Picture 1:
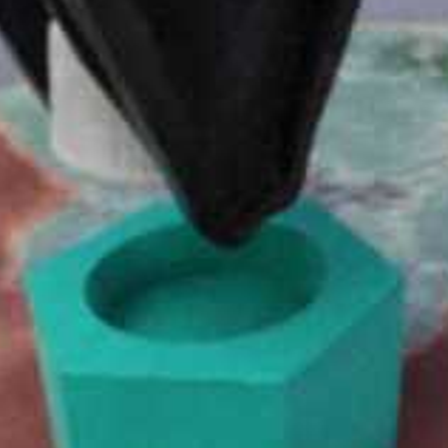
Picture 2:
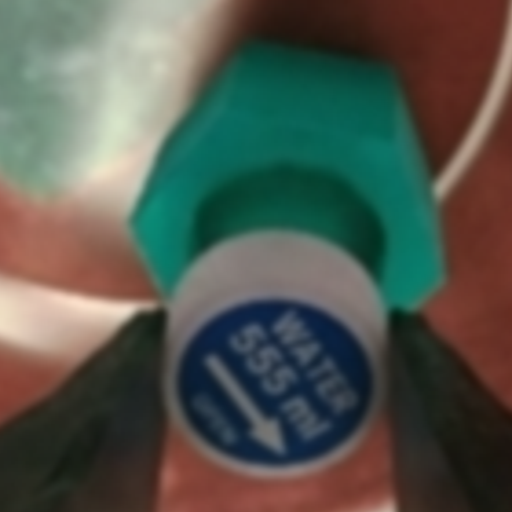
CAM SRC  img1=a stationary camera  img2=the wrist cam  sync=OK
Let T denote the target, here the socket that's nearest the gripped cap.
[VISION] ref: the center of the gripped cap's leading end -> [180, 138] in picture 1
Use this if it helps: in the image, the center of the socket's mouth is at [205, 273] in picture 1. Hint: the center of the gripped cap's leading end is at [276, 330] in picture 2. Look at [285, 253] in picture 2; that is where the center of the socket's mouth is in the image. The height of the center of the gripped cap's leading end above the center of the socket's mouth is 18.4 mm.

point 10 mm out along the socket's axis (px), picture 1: [198, 200]
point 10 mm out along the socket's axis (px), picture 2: [280, 288]
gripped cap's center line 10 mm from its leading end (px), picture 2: [275, 367]
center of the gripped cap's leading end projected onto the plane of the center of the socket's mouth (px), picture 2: [286, 262]
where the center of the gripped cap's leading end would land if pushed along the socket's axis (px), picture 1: [195, 277]
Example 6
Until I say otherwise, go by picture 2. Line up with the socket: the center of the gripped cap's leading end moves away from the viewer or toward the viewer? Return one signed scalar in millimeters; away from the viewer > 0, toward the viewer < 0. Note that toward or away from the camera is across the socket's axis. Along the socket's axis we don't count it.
-1.5
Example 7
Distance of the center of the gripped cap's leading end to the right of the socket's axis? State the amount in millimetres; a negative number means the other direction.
+0.3
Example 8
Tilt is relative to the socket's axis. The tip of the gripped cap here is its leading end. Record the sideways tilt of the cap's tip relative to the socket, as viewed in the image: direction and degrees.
Left, 3°
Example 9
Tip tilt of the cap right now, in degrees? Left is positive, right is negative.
+3°
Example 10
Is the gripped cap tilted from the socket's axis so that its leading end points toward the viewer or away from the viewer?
away
